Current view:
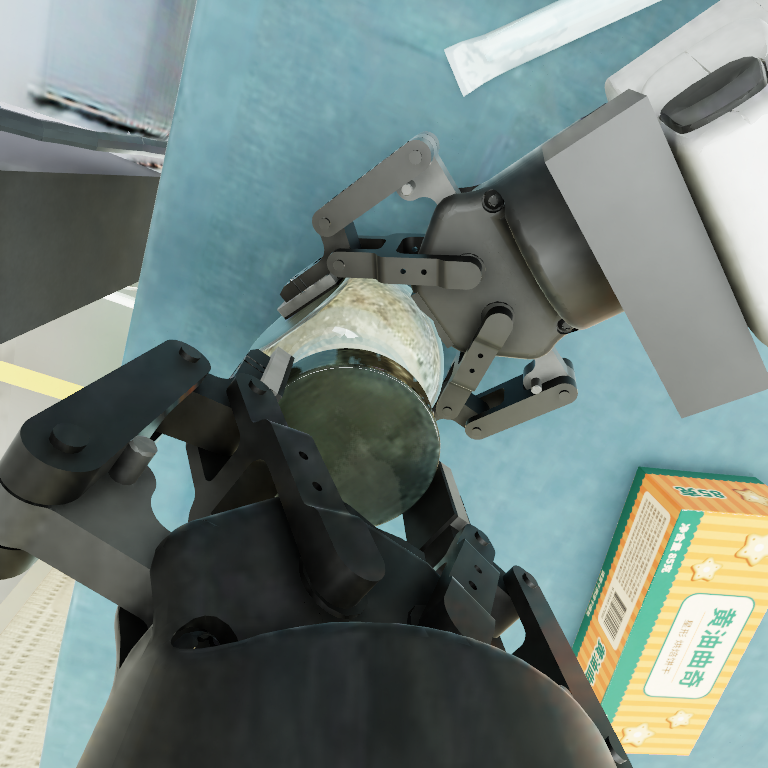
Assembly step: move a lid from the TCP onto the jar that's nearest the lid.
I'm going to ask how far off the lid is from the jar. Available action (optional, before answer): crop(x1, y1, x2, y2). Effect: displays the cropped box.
crop(160, 220, 480, 540)
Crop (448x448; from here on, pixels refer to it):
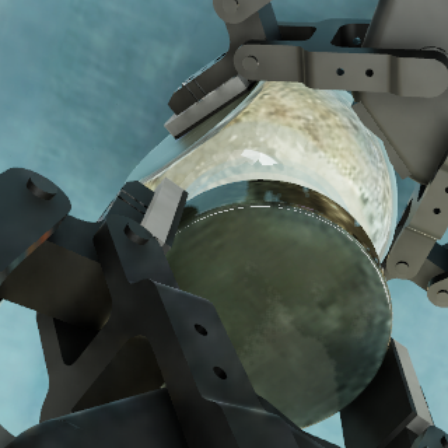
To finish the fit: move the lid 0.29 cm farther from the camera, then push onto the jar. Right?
Yes. It's already straight, so go ahead.
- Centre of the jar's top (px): [261, 269]
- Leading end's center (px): [261, 295]
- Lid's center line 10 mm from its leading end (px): [261, 313]
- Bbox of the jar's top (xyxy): [158, 172, 361, 356]
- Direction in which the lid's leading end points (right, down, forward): [-0.06, -0.37, 0.93]
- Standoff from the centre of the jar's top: 2.28 cm
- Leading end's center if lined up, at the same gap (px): [260, 304]
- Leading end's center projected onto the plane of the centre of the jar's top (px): [262, 260]
